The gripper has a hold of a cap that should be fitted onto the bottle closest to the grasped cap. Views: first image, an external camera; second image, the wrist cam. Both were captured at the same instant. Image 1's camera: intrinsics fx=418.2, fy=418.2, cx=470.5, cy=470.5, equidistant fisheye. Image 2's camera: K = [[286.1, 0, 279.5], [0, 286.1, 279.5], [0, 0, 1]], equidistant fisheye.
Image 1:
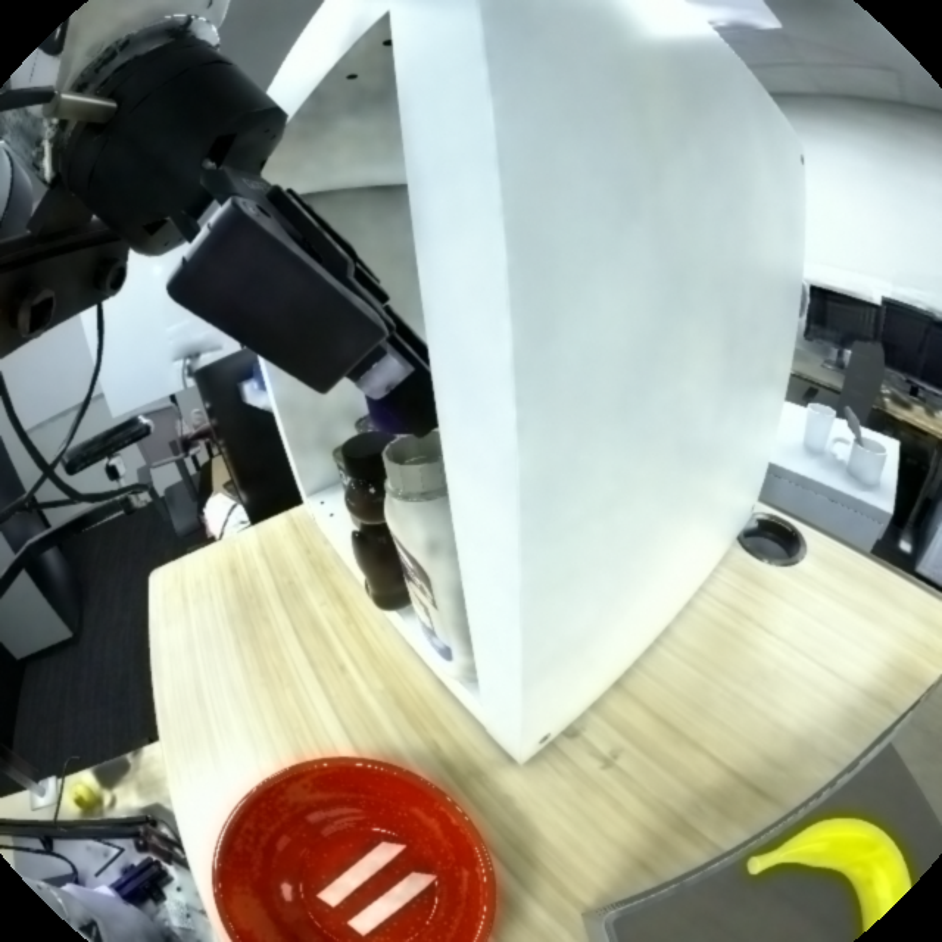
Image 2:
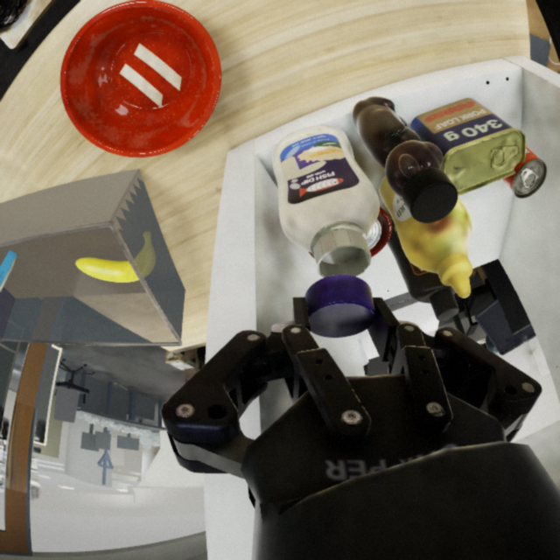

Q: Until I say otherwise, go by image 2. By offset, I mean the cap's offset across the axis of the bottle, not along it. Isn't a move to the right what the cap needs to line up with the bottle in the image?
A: Yes

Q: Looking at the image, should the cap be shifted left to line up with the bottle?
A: No

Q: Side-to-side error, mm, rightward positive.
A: -8.8 mm

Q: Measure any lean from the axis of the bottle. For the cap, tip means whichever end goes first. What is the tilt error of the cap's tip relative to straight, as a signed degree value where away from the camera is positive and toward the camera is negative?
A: +4°

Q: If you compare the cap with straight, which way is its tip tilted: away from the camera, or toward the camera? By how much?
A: Away from the camera, 4 degrees

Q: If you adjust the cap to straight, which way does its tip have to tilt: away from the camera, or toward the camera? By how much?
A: Toward the camera, 4 degrees

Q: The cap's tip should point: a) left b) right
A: a

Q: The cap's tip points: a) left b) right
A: b
